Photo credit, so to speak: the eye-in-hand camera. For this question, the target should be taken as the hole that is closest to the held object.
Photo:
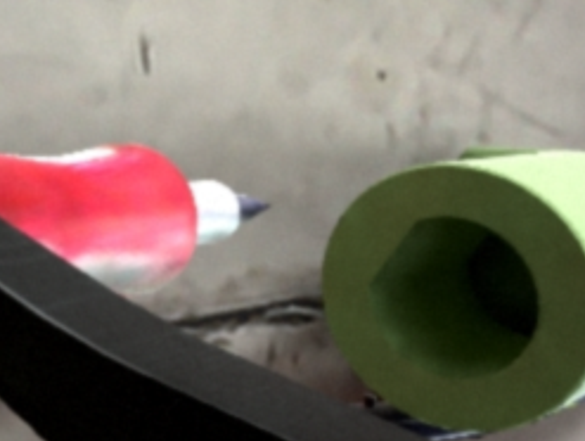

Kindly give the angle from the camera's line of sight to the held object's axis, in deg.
29 degrees
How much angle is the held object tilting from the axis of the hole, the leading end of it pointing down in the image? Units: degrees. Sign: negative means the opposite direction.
1
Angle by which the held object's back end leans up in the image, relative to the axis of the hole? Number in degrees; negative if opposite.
1
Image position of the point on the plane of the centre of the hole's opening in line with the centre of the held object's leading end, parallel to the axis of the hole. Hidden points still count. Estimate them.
[307, 201]
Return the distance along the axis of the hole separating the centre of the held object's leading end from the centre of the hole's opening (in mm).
10.1 mm
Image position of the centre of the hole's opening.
[448, 297]
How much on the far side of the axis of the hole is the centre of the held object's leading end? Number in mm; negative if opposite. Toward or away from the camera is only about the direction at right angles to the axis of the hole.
15.4
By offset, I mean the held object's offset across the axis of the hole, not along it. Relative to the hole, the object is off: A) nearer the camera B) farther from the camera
B
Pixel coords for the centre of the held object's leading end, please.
[271, 206]
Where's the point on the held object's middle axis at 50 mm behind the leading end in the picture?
[33, 227]
